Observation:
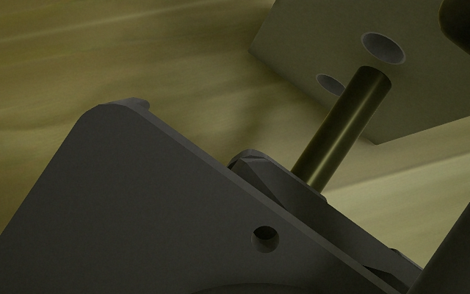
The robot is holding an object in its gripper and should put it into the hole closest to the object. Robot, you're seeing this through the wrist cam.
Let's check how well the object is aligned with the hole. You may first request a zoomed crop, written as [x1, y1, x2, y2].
[280, 0, 470, 190]
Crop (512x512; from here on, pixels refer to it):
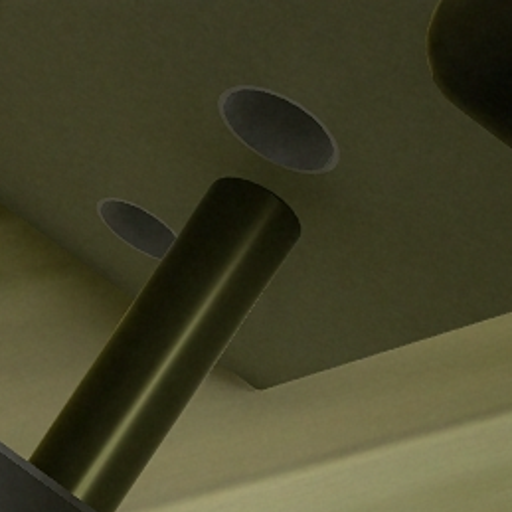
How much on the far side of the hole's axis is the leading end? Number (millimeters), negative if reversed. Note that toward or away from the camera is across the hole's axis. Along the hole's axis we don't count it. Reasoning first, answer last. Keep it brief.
Leading end at [257, 207], hole at [277, 130]
Gap along the axis ≈ 6.3 mm
Pushed straight in, it lands at [282, 170]
Its miss has a component of 31.3 px away from the camera
Scale that way ≈ 3.65 px/mm
Offset = 31.3 / 3.65 = 8.6 mm
Answer: 8.6
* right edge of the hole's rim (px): [330, 162]
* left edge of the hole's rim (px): [224, 98]
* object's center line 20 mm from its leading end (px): [180, 326]
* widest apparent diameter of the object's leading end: 103 px
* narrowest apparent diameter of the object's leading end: 47 px
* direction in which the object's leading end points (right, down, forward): [0.56, -0.80, 0.21]
